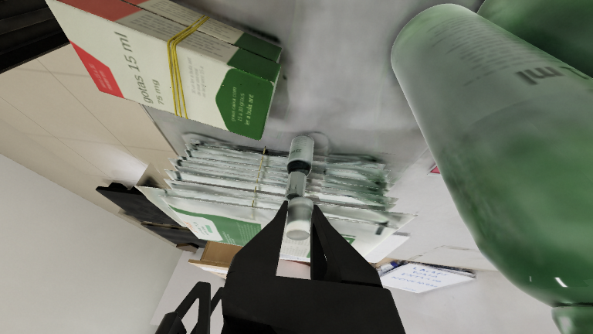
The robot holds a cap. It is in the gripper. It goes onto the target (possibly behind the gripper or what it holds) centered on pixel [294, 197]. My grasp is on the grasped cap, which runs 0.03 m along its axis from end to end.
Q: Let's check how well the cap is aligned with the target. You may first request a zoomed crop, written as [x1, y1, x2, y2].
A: [240, 160, 340, 260]
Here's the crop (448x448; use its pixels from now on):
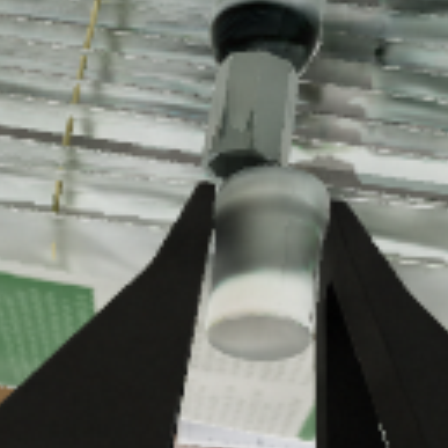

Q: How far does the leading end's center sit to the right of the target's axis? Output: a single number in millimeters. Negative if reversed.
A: 6

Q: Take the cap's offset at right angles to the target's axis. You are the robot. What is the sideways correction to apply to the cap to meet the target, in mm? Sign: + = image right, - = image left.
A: -6 mm

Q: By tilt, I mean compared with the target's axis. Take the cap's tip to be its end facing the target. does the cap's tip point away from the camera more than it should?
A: yes

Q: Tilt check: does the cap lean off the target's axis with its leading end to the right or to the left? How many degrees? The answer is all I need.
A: 0.5° left

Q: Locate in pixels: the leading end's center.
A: [272, 196]

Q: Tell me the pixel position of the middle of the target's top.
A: [244, 169]

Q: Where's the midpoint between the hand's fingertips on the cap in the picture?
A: [268, 214]

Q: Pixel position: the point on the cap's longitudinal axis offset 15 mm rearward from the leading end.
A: [265, 263]

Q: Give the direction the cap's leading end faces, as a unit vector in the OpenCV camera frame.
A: [0.09, -0.66, 0.74]

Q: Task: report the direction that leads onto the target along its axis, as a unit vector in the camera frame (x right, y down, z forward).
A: [0.11, -0.79, 0.61]

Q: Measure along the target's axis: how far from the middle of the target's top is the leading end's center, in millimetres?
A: 5 mm

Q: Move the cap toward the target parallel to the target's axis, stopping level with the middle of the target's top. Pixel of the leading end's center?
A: [274, 174]
